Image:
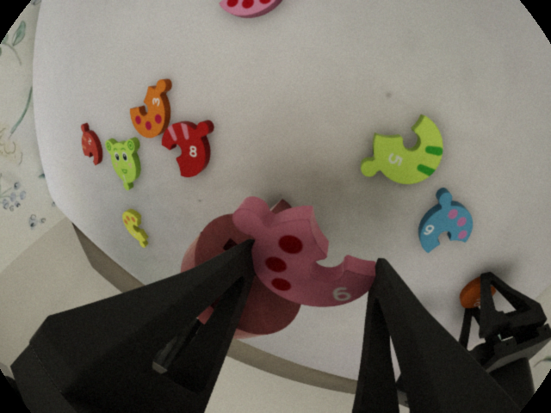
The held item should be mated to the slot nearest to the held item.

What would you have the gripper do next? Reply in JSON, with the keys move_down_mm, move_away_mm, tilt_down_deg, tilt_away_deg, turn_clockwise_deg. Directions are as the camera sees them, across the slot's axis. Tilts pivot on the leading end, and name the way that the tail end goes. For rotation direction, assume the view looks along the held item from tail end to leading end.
{"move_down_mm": -10.8, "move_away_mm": 10.6, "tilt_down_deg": -1, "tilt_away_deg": 0, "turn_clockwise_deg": 2}

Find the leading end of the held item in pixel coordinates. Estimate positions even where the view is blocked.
[274, 284]

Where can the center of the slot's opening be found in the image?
[257, 269]

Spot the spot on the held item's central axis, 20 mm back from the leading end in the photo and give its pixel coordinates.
[305, 268]

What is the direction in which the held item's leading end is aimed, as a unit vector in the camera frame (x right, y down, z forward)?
[-0.63, 0.53, 0.56]

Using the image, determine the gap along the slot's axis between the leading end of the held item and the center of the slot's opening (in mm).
16.5 mm

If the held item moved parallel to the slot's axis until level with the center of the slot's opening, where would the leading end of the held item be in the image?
[253, 293]

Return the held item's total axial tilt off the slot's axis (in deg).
1 degree
